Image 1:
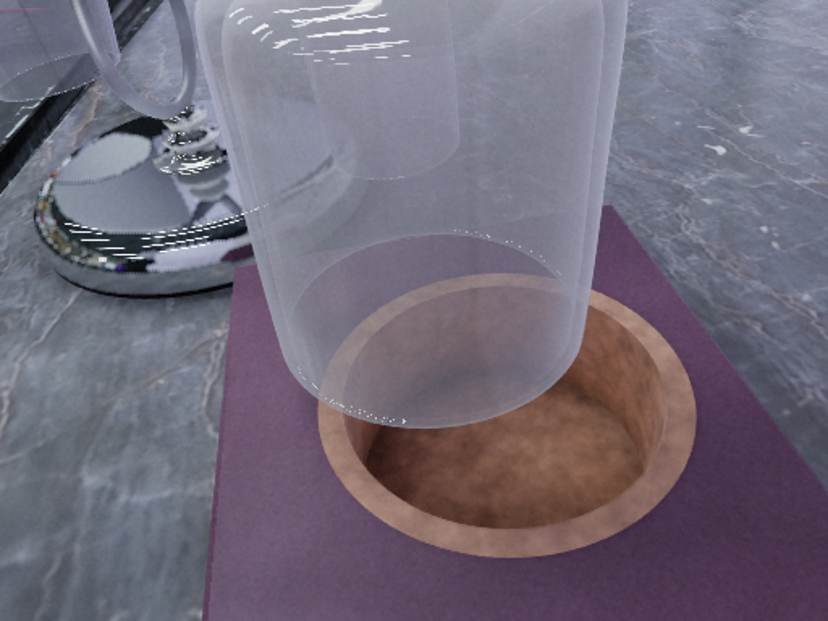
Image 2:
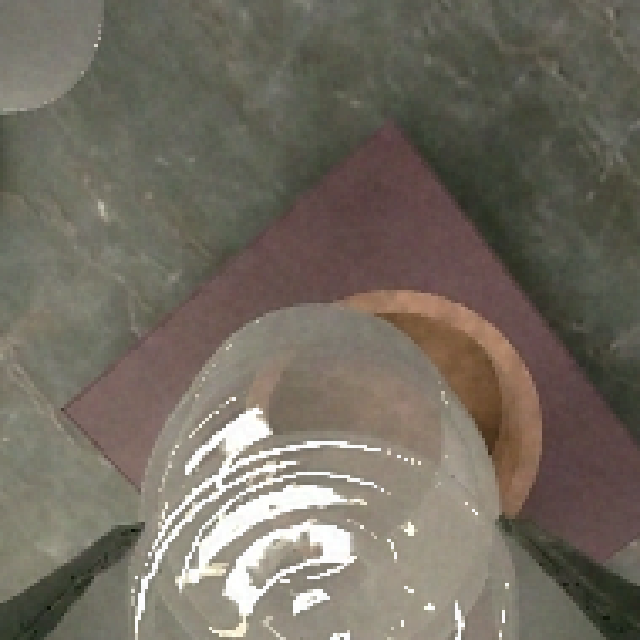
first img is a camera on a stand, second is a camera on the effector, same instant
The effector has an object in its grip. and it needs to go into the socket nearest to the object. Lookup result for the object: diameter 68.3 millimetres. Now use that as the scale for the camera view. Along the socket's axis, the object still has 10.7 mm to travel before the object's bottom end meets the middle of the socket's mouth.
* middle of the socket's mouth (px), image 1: x=499, y=385
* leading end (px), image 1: x=430, y=313
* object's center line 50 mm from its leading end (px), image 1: x=416, y=97
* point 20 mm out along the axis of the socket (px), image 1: x=498, y=317
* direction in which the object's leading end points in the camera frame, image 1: [0.07, 0.77, 0.64]
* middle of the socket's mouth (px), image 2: x=391, y=443
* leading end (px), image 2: x=319, y=438
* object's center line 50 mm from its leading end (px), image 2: x=320, y=496
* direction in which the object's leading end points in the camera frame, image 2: [-0.02, -0.31, 0.95]
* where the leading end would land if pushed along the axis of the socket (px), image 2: x=320, y=427
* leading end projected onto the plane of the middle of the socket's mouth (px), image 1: x=433, y=347

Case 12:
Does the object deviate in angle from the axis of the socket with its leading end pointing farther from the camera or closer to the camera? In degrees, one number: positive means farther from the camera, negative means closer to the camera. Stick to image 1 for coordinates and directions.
-1

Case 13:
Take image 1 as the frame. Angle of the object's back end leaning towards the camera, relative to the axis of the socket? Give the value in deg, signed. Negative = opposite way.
-1

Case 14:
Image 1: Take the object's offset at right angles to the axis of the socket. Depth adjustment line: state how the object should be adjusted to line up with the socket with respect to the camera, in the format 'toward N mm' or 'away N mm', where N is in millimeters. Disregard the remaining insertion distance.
toward 13.3 mm

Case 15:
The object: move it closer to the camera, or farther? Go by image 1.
Closer

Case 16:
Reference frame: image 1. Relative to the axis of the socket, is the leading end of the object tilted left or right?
left

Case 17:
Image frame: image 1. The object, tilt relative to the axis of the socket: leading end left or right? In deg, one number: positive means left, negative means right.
2

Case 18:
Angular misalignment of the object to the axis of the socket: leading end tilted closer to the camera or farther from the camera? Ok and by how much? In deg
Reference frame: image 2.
farther, 1°

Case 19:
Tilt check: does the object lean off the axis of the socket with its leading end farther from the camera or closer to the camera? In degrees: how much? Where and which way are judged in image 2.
farther, 1°

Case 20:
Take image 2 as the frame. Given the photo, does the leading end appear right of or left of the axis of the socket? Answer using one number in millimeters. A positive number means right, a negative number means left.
-18.6

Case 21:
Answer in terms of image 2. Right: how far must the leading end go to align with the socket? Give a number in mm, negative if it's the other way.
18.6
